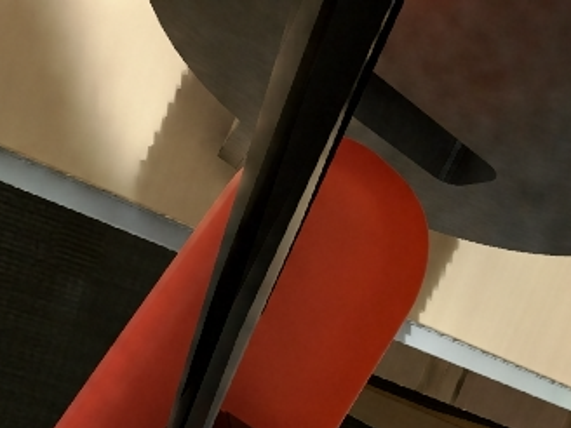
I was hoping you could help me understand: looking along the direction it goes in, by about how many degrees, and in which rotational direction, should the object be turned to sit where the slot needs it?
2° clockwise
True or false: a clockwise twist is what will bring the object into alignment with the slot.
True
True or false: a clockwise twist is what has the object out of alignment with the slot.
False
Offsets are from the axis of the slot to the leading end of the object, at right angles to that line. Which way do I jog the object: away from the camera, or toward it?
away
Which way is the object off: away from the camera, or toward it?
toward
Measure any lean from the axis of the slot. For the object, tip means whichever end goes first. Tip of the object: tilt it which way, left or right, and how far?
7° to the left
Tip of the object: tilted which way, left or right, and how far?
7° to the right
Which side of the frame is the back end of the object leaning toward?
Left
